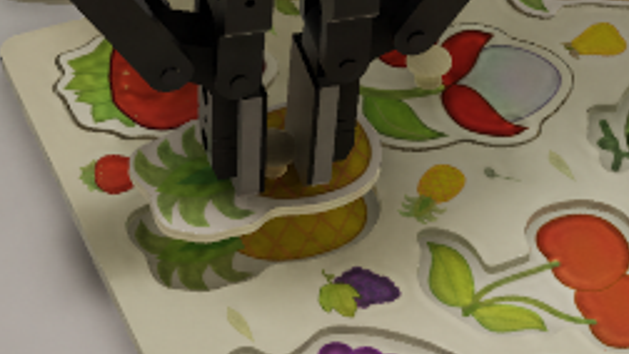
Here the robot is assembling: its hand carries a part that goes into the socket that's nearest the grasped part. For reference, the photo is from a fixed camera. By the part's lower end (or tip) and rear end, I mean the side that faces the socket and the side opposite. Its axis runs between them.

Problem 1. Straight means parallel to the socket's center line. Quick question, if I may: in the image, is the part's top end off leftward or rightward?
It is off 5.1° rightward.
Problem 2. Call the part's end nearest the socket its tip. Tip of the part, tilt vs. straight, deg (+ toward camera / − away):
-4.6°
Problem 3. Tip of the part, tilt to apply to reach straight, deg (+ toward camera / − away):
4.6°
